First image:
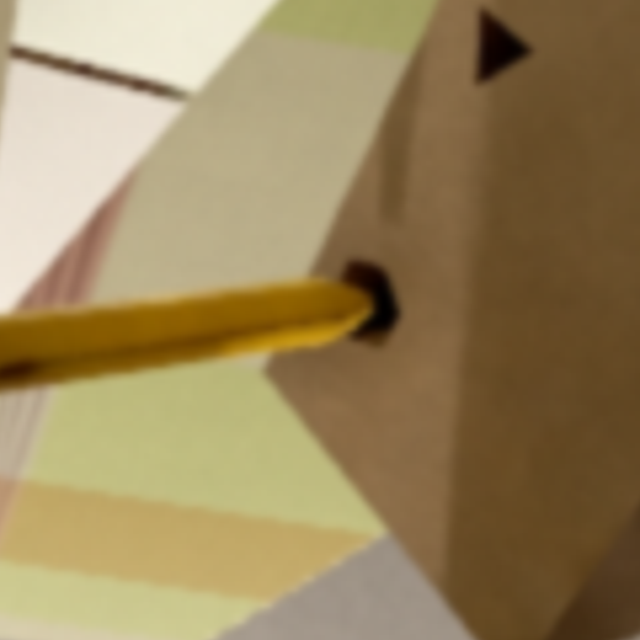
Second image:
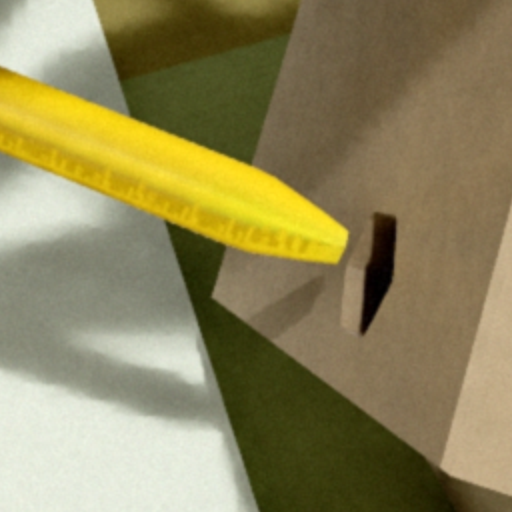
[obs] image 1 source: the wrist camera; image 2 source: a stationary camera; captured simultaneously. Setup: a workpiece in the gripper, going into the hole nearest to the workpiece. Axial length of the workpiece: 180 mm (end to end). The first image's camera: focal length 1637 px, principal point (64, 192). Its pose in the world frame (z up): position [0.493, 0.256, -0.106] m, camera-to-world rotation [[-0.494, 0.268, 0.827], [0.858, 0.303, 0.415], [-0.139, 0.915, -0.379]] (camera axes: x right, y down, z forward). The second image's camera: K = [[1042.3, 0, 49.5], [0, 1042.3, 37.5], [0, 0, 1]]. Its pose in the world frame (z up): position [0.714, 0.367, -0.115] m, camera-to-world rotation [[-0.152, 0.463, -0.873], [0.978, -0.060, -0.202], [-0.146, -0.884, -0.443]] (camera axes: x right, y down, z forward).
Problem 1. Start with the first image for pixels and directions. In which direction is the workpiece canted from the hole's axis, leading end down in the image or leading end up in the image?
Down
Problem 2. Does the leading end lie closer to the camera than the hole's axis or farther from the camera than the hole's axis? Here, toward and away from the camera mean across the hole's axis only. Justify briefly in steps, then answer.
The first image: leading end at (365, 302), hole at (366, 302)
The second image: leading end at (345, 249), hole at (368, 272)
Let g be the gap along the axis, d the offset away from the first image's camera, and s the offset downward in the first image
s ≈ 0.0 mm
In the first image it looks 0.1 mm out along the axis: 0.74 g + 0.67 d = 0.1
In the second image it looks 2.3 mm out along the axis: 0.94 g - 0.25 d - 0.22 s = 2.3
Solving: g = 1.9 mm, d = -2.0 mm
=> Closer
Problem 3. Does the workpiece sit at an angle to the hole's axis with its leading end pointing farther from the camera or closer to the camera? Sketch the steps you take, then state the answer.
Leading end at (365, 302)
50 mm back along its center line: (45, 347)
If it were straight, that would be at (7, 370)
The difference has a component of 36.5 px closer to the camera
At about 4.94 px/mm, that's 36.5 / 4.94 = 7.4 mm
Its back end leans asin(7.4 / 50) = 9° that way, so its leading end points farther from the camera
=> Farther
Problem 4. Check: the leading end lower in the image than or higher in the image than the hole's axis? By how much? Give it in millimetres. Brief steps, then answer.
Leading end at (365, 302), hole at (366, 302)
Gap along the axis ≈ 1.9 mm
Pushed straight in, it lands at (377, 300)
Its miss has a component of 0.2 px up in the image
Scale that way ≈ 8.32 px/mm
Offset = 0.2 / 8.32 = 0.0 mm
=> 0.0 mm
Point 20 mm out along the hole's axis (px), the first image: (237, 327)
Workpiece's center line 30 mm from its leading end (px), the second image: (21, 117)
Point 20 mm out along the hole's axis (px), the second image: (140, 198)
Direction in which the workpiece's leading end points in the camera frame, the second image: [0.92, 0.36, -0.14]
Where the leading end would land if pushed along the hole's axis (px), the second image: (366, 255)
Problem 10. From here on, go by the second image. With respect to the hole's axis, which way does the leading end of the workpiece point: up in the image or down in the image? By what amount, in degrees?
Down, 4°
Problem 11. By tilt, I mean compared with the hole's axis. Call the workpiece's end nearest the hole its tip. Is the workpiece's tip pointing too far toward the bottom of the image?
Yes
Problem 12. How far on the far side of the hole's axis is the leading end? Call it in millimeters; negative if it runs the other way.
1.5
